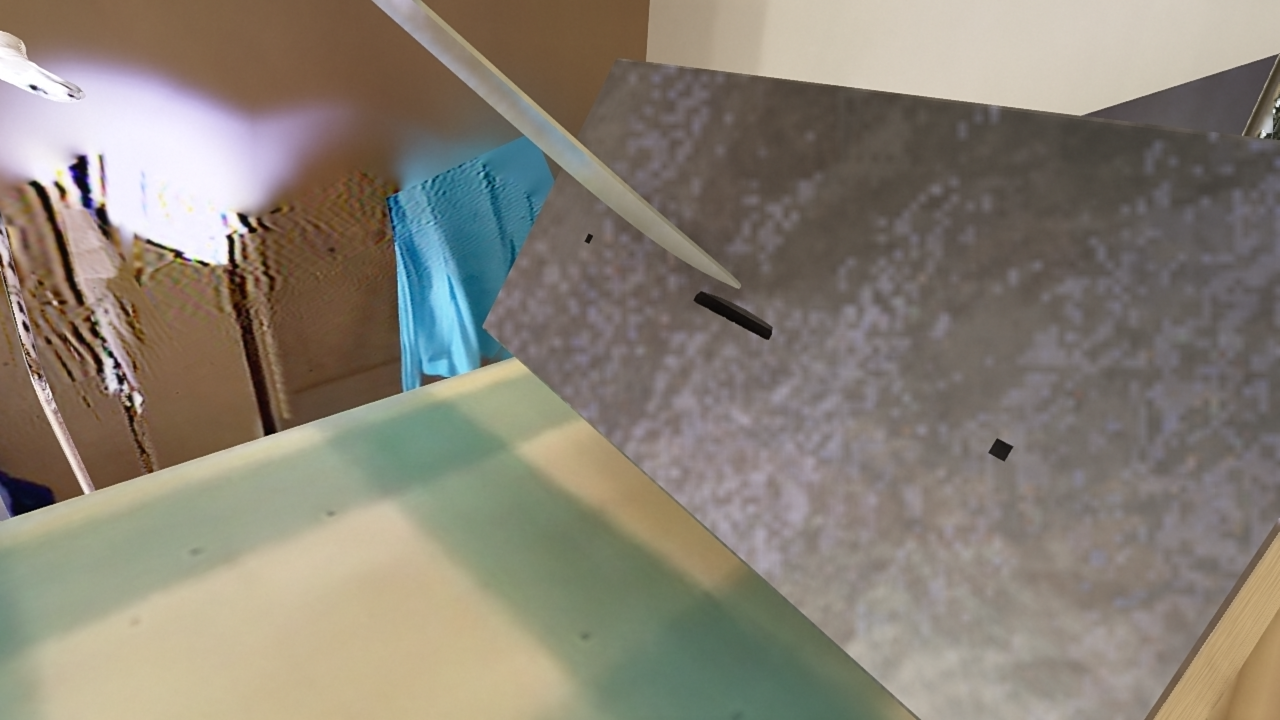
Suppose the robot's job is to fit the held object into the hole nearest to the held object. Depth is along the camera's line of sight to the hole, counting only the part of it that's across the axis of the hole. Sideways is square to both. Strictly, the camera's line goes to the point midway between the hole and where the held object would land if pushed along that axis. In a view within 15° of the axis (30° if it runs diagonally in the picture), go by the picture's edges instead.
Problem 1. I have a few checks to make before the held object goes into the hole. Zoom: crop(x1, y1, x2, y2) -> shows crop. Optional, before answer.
crop(390, 0, 880, 490)
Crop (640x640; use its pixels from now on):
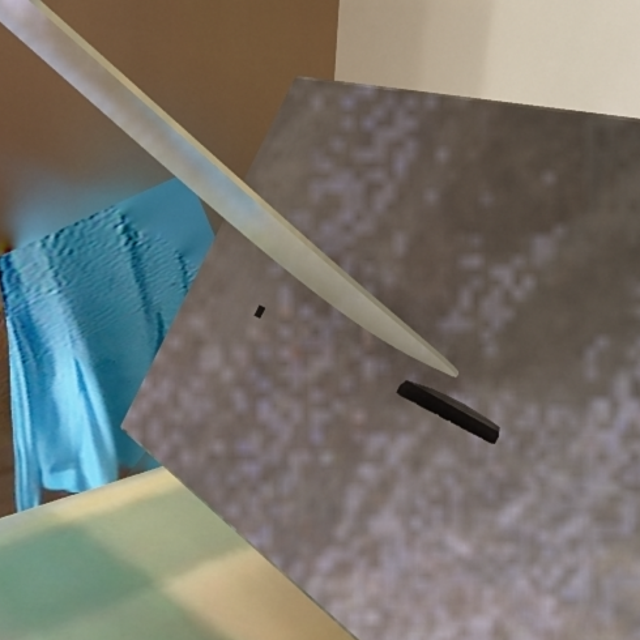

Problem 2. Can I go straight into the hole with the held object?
Not yet. Swing the held object's tail end 4° toward the bottom of the picture and 3° to the far side, pivoting on its leading end. Move the held object 0.33 cm toward the bottom of the picture and 0.17 cm to the near side. Then slide it straight in.
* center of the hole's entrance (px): [447, 407]
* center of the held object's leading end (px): [436, 366]
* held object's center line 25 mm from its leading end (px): [288, 255]
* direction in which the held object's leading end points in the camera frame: [0.61, 0.31, 0.73]
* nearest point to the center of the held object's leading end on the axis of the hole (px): [430, 398]
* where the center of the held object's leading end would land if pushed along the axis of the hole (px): [452, 376]
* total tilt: 5°
